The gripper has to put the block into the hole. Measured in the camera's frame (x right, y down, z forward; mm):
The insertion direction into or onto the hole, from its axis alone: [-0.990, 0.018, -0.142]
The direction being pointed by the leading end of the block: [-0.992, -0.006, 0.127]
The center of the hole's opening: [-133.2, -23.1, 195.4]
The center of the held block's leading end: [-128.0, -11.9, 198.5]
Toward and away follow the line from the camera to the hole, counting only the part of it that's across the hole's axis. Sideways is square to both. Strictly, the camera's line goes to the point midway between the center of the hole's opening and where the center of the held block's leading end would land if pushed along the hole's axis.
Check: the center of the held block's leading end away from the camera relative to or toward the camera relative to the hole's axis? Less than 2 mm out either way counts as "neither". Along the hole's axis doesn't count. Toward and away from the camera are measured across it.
neither
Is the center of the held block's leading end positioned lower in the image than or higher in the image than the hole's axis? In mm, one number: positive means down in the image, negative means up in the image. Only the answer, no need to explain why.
+11.5
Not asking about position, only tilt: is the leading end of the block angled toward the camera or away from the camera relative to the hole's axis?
away
